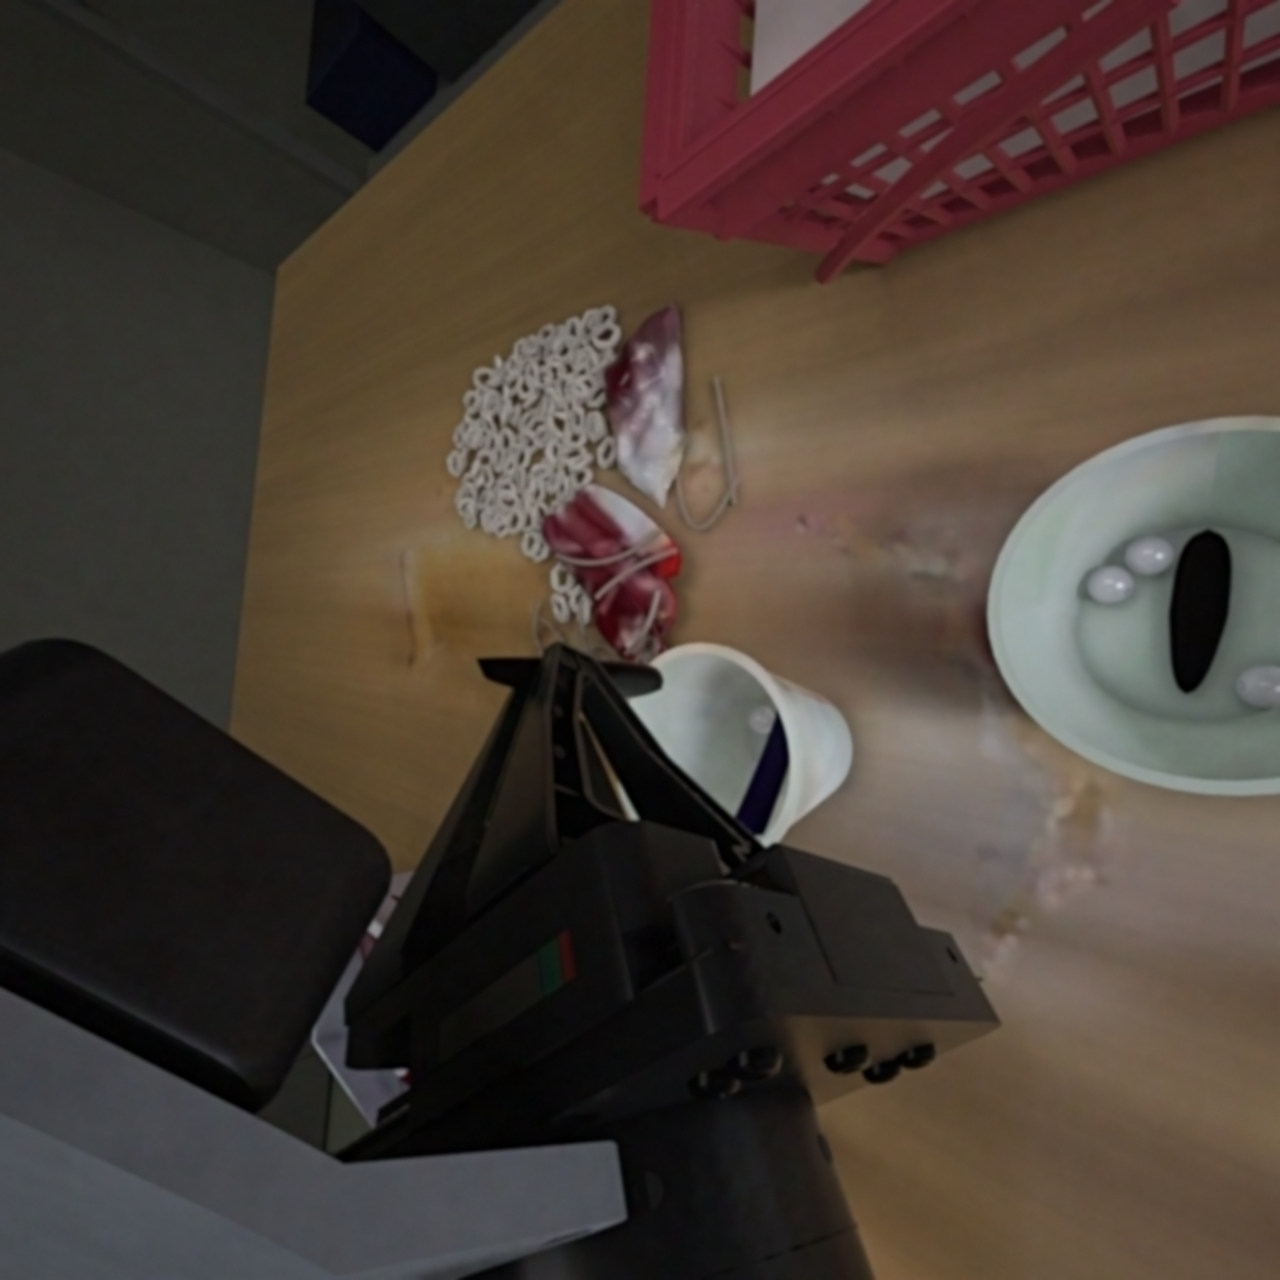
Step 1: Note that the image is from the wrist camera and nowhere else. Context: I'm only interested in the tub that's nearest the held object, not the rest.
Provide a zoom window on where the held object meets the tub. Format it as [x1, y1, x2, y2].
[370, 320, 930, 880]
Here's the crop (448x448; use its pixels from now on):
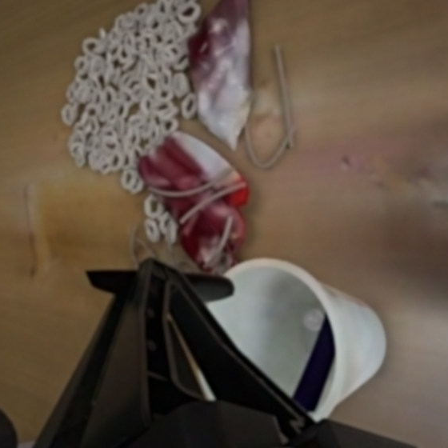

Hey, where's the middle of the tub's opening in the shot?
[261, 348]

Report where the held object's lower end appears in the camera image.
[229, 290]

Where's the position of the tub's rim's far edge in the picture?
[199, 347]

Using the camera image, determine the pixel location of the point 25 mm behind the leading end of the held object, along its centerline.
[192, 287]

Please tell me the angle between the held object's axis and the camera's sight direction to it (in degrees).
33.8

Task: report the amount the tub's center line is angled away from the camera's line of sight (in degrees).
36.0

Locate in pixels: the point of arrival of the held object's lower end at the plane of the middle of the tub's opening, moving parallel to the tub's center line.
[244, 290]

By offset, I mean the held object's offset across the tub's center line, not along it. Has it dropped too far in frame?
No

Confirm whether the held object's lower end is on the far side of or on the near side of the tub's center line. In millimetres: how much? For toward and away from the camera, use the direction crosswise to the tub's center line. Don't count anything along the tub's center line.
7.4 mm to the far side

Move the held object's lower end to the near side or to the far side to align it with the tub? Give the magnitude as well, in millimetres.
7.4 mm to the near side

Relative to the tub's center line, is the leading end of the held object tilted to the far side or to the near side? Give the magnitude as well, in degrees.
5.5 deg to the far side

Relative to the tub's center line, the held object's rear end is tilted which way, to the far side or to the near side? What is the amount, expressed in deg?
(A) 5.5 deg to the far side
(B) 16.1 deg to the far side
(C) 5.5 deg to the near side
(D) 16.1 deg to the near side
C

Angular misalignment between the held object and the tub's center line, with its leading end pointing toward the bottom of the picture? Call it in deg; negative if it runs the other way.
0.4
